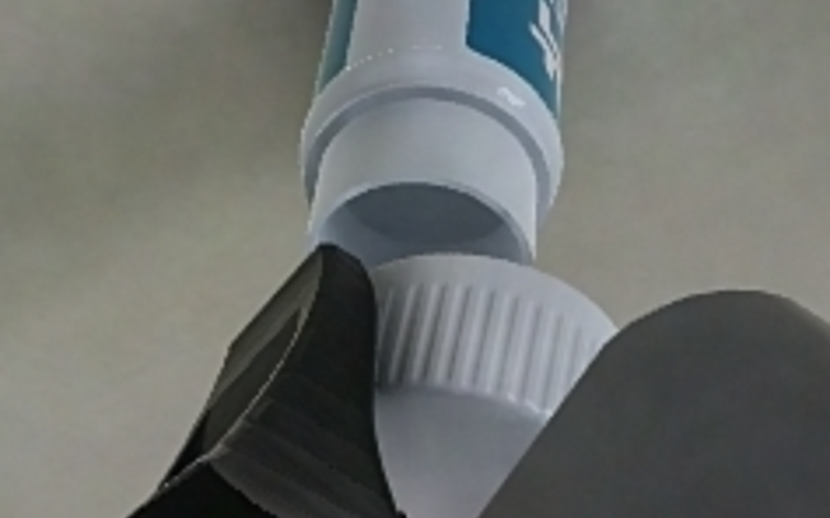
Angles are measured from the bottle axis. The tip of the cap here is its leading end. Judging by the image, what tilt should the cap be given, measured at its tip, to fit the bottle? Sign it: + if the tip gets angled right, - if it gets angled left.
-5.4°
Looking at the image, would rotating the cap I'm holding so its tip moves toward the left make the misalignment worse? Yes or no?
No
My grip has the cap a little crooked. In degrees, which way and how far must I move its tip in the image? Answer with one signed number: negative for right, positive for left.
5.4°
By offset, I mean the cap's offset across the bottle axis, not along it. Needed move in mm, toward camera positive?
-8.9 mm
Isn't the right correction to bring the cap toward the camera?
No
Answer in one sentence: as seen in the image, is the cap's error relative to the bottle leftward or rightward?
Its error is rightward.
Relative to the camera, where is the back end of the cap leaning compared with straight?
Away from the camera
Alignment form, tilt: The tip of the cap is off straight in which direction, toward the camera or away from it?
The tip is off straight by 10.7° toward the camera.
